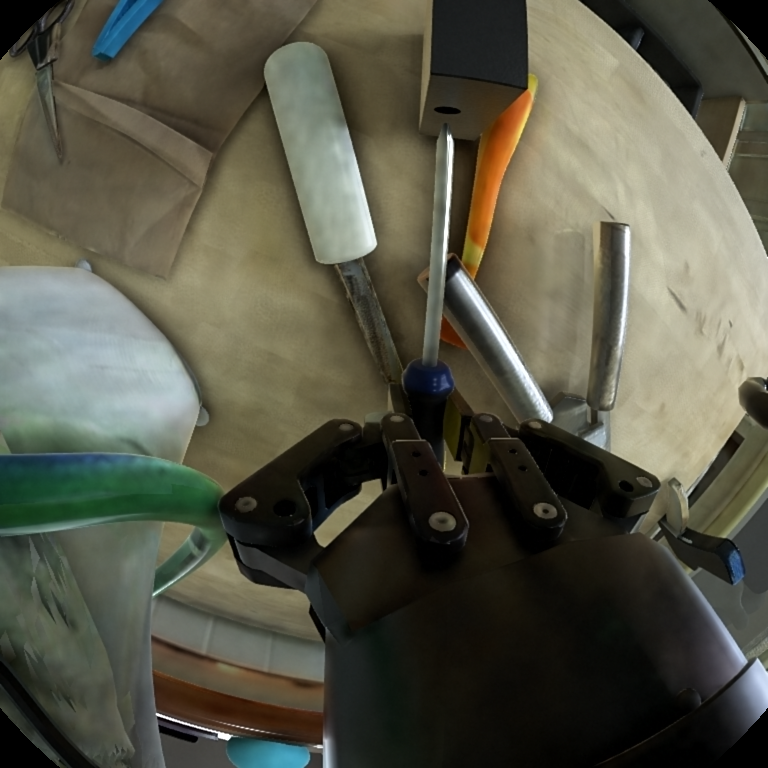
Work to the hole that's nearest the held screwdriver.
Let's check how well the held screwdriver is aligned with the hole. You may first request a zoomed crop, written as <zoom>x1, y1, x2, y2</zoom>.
<zoom>360, 90, 480, 210</zoom>
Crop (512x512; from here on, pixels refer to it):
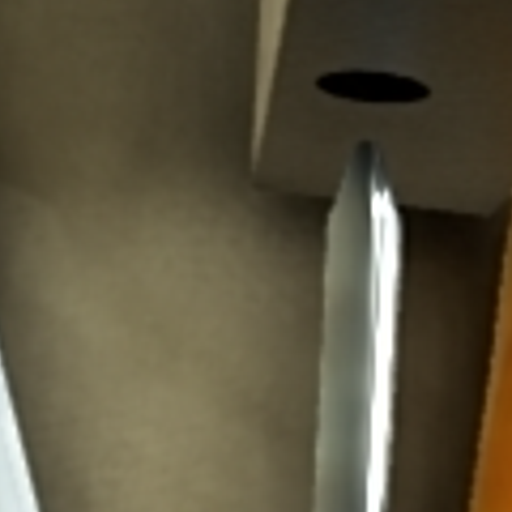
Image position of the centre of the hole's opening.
(372,87)
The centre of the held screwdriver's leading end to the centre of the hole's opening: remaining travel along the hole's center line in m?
0.0025 m
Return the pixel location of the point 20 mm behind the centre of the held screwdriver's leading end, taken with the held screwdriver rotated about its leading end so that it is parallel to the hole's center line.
(355,349)
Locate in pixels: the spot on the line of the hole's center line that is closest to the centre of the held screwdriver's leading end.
(371,114)
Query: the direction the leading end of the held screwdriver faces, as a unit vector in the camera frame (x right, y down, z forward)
[0.03, -0.88, -0.47]
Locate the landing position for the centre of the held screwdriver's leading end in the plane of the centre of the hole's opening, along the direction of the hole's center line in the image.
(369,117)
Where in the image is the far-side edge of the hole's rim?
(372,103)
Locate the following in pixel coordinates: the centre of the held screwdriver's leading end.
(367,142)
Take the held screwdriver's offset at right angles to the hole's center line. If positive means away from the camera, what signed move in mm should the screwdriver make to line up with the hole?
-9.5 mm
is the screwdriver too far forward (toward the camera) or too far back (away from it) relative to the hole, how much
too far back, 9.5 mm
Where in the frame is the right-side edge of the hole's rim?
(430,93)
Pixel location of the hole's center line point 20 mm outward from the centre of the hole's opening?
(360,306)
